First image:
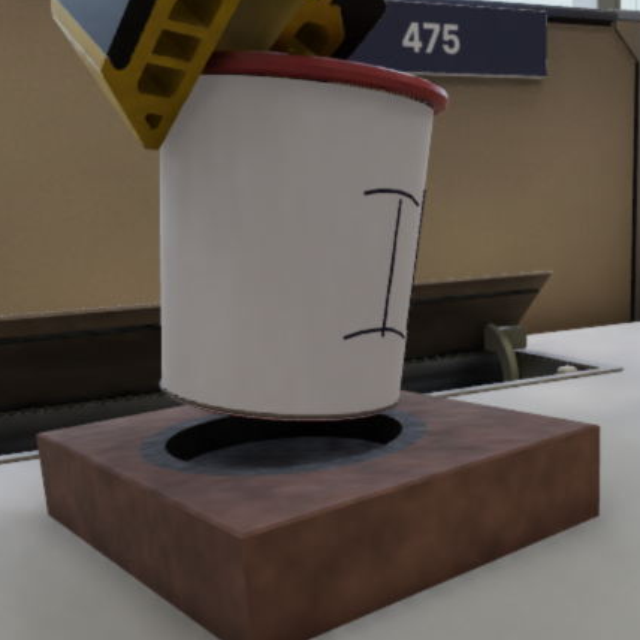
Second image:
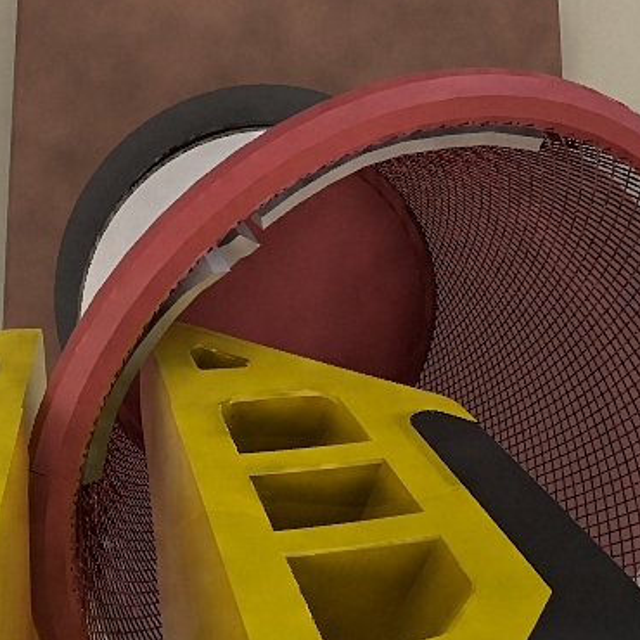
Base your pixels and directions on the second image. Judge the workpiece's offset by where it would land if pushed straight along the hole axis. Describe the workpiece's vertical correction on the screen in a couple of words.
Move it up
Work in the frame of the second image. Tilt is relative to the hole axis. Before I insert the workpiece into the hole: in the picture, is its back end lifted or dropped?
Dropped
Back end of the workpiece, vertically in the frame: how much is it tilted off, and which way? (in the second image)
6°, down
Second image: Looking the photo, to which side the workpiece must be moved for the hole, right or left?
Right
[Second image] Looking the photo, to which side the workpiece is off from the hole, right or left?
Left
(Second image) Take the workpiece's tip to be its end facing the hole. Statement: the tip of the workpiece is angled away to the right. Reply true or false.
false
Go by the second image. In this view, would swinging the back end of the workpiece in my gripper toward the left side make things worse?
No
